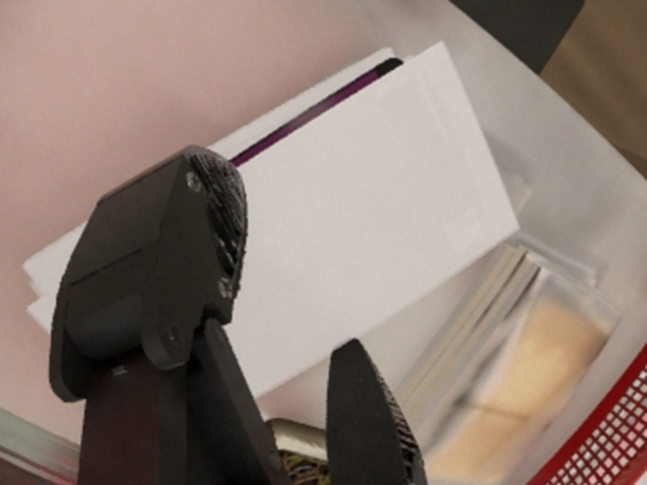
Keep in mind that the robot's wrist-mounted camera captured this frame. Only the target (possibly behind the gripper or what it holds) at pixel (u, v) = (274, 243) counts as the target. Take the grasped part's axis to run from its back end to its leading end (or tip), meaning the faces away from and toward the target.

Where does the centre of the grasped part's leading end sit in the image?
(287,271)
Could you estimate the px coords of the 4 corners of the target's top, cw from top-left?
(57,277), (399,50), (478,203), (172,402)
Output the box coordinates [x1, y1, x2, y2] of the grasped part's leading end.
[27, 40, 517, 439]
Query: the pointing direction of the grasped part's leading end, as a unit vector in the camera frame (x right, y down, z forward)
[-0.28, -0.33, 0.90]
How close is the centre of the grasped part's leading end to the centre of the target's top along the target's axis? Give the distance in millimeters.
18.0 mm
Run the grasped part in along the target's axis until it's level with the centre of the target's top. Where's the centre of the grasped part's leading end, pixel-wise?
(280,253)
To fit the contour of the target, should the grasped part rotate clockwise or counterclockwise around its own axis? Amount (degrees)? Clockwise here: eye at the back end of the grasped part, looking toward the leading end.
0°
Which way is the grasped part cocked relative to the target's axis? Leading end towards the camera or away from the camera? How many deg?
Towards, 7°
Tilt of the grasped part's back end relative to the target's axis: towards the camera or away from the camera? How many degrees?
Away, 7°
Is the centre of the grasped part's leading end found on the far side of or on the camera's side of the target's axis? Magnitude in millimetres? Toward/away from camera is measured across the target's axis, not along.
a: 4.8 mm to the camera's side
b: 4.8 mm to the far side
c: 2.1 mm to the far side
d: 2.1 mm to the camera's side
b
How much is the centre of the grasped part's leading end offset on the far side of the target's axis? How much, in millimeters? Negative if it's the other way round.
+4.8
